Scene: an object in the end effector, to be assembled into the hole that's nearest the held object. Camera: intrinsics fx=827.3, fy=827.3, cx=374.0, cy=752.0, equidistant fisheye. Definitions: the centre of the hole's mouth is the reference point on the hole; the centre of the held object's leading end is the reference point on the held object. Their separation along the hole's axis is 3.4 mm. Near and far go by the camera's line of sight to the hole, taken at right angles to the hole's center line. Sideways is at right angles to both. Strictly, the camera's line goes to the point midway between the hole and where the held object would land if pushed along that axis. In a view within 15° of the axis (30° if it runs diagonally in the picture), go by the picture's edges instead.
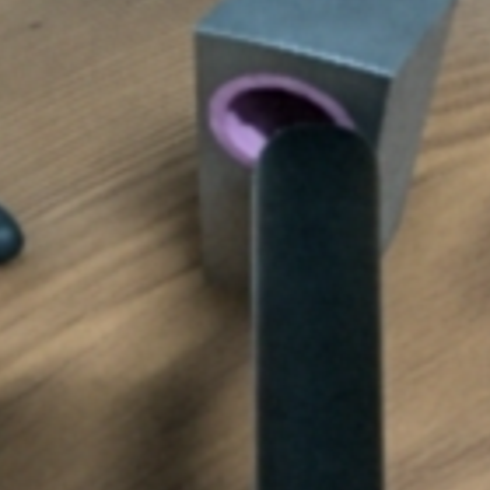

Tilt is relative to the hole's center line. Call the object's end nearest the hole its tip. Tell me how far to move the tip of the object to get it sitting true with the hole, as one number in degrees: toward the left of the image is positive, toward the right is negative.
-19°
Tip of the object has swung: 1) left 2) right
1
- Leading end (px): (317, 151)
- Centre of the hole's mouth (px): (282, 130)
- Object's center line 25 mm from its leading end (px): (317, 254)
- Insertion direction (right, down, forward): [0.34, -0.92, 0.18]
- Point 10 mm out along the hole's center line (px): (256, 164)
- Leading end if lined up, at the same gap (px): (273, 141)
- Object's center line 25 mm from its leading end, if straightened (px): (251, 249)
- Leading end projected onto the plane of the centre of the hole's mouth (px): (325, 140)
